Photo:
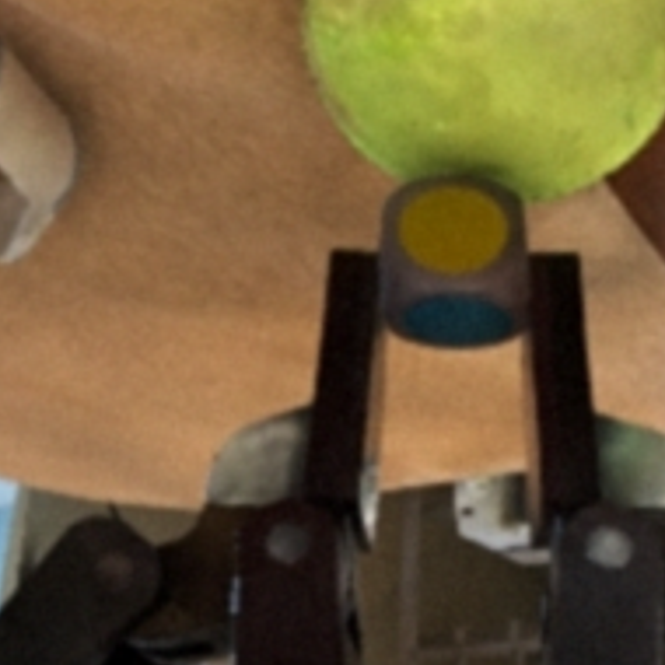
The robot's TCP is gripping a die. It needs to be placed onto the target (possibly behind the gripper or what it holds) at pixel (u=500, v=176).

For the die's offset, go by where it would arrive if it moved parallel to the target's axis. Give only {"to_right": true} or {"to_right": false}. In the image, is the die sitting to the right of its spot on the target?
{"to_right": false}
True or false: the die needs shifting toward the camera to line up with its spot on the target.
True
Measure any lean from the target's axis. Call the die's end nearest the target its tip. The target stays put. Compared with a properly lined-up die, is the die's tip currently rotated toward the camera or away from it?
The tip is rotated 3° away from the camera.
